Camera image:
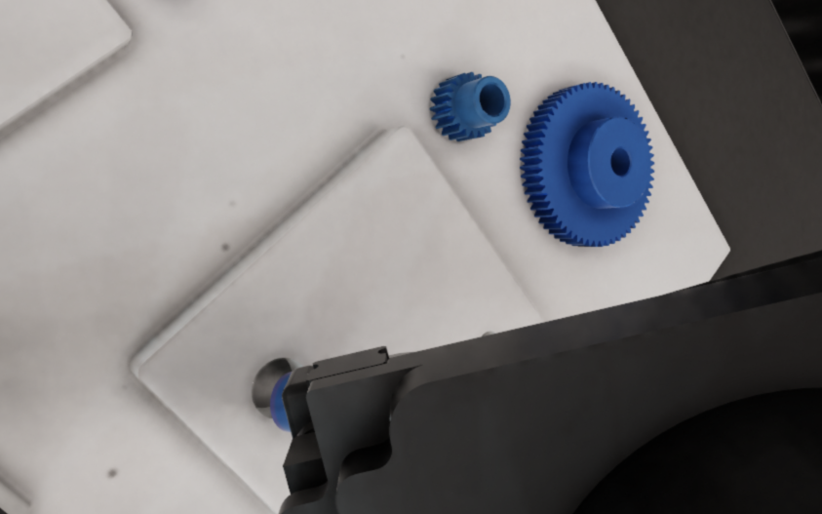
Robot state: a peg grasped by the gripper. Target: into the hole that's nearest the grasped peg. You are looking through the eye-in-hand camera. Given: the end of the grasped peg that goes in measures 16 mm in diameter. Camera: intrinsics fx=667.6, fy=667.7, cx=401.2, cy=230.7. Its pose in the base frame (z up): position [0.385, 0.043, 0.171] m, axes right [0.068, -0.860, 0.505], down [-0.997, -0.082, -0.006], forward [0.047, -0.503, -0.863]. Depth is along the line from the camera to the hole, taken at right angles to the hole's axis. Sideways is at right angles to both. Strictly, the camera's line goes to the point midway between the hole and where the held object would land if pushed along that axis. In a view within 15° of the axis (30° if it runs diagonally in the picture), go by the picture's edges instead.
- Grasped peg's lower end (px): (291, 401)
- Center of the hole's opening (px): (281, 388)
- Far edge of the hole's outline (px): (305, 402)
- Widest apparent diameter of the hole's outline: 63 px
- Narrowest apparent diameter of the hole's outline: 55 px
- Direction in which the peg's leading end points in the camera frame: [-0.78, 0.10, 0.62]
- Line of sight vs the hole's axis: 24°
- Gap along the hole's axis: 5.8 mm
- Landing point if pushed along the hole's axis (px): (284, 397)
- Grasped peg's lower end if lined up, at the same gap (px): (289, 392)

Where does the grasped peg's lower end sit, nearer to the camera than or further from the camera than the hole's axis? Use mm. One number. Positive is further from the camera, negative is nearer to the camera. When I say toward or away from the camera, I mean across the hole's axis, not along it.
2.0

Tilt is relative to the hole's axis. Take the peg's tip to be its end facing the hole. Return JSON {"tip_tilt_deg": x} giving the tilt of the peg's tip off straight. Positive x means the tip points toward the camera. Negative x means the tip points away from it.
{"tip_tilt_deg": 15}

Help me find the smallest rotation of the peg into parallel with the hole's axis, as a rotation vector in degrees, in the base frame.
[-20, -7, 0]

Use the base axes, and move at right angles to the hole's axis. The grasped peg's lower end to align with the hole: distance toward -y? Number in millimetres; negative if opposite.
-0.9

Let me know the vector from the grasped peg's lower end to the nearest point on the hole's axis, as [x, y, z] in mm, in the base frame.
[2.4, 0.9, 0.0]

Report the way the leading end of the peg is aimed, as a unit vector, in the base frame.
[-0.12, 0.35, -0.93]

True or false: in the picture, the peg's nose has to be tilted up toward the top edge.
True

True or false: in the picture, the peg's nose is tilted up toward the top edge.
False
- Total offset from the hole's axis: 2.6 mm
